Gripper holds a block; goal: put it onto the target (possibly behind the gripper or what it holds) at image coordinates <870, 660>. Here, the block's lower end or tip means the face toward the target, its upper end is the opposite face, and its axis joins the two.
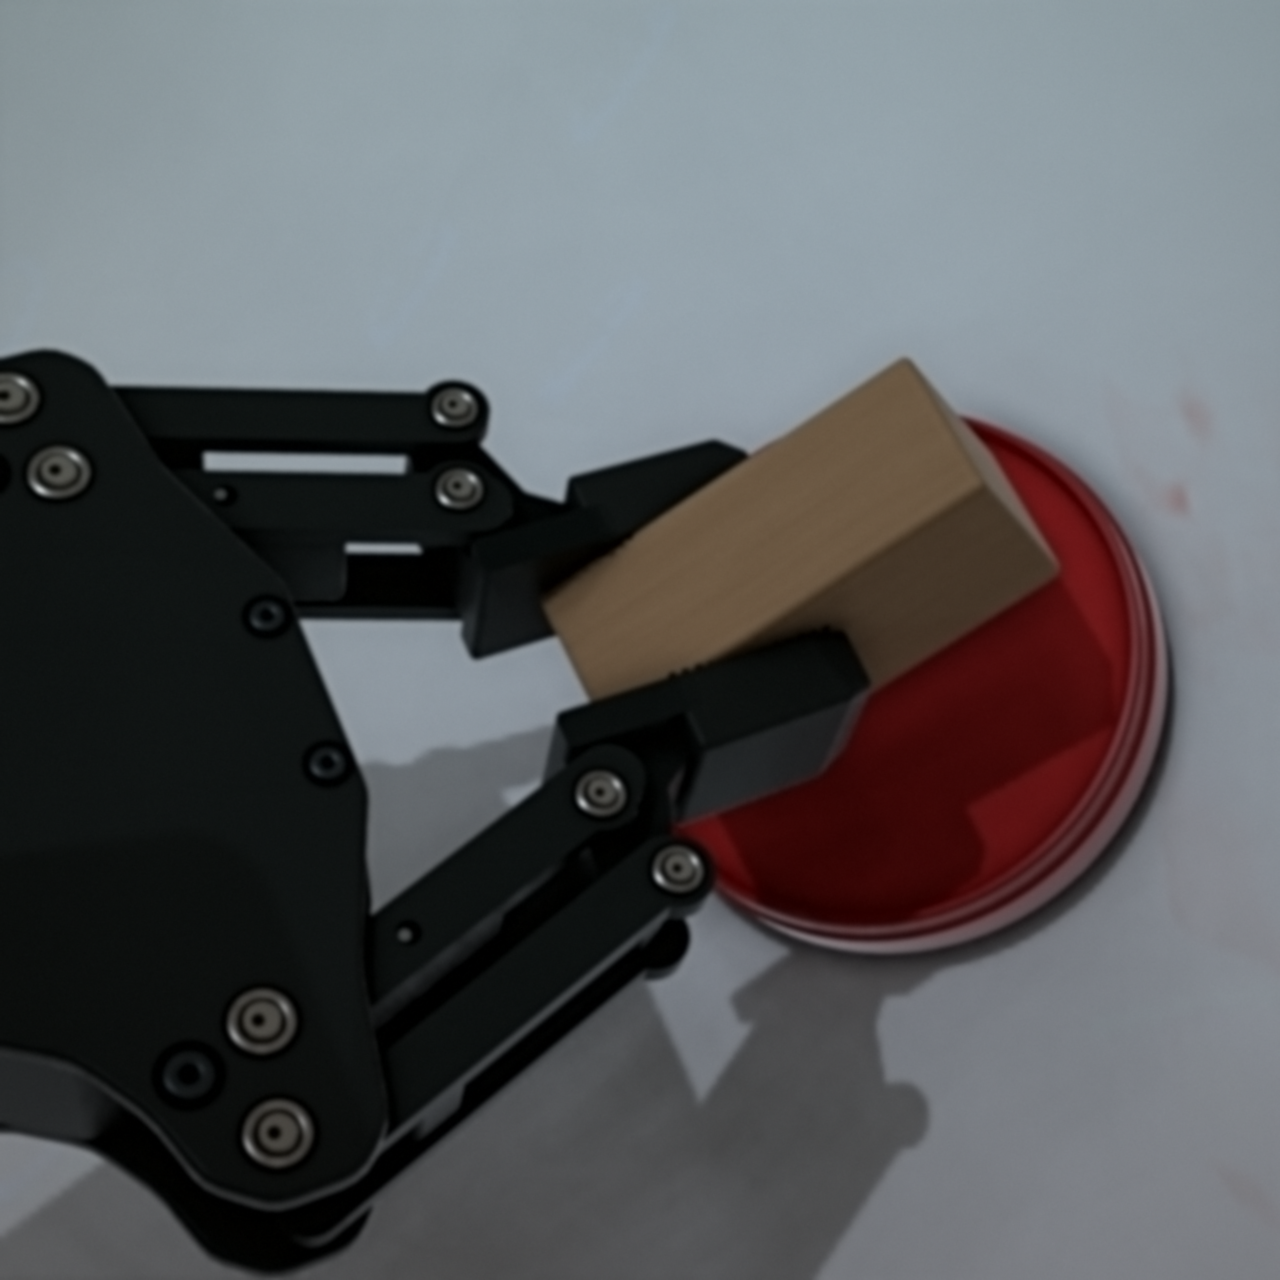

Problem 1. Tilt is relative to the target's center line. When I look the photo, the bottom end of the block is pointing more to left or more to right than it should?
right
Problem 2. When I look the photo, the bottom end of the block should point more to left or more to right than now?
left
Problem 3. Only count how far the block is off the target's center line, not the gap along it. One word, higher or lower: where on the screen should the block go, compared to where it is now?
higher
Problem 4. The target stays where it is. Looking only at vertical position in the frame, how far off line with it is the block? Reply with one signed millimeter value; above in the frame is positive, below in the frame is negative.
-2 mm
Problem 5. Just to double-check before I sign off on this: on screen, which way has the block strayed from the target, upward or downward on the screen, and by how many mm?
Downward, 2 mm
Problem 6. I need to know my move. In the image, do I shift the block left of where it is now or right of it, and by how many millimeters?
Left of it, 4 mm
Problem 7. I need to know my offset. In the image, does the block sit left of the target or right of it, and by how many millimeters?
Right of it, 4 mm
